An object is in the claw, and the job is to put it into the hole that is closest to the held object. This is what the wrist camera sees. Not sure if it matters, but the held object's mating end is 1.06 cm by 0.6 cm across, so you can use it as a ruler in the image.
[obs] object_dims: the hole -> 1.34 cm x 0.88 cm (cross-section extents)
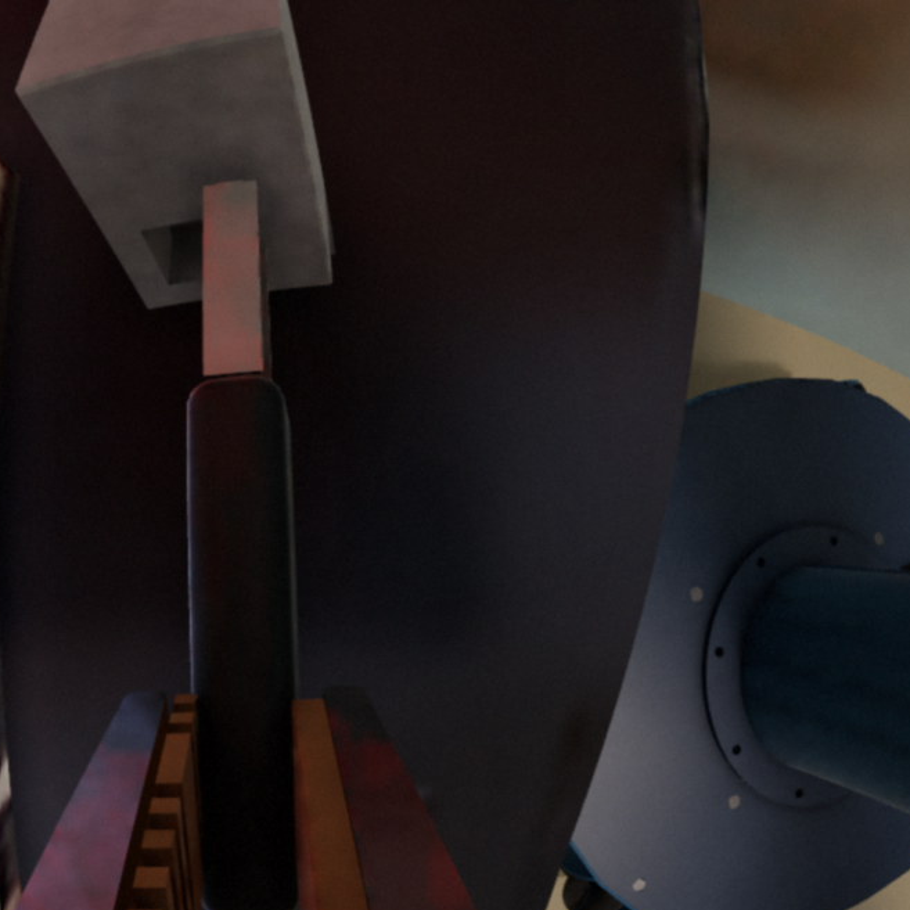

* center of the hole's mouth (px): (184, 253)
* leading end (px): (236, 206)
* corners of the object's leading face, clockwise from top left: (203, 183), (255, 177), (265, 228), (218, 233)
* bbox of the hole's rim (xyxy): [140, 219, 224, 285]
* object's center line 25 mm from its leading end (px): (240, 381)
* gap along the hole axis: 6.8 mm
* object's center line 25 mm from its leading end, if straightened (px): (235, 369)
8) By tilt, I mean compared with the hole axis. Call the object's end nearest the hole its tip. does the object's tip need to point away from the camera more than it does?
yes
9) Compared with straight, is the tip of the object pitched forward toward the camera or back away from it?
The tip is pitched forward toward the camera.
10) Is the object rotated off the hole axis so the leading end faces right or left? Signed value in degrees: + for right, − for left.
-1
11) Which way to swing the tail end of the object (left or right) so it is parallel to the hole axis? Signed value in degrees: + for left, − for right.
1
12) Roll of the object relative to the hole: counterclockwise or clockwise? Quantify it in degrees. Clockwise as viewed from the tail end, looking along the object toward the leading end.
4° clockwise
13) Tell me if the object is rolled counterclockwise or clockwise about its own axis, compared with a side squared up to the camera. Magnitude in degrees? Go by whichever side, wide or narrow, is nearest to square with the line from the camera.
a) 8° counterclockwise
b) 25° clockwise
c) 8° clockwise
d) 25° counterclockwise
a
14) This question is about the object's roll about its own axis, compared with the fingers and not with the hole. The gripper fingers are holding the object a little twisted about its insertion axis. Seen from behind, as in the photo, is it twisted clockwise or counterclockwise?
Counterclockwise
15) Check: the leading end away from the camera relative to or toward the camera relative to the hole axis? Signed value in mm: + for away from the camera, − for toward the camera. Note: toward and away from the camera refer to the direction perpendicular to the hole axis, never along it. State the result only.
-17.0
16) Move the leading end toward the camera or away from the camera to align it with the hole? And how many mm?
17.0 mm away
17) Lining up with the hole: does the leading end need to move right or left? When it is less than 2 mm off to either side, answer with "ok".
left
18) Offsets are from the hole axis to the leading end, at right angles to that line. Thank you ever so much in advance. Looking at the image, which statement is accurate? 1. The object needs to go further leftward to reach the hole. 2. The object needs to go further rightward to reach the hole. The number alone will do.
1
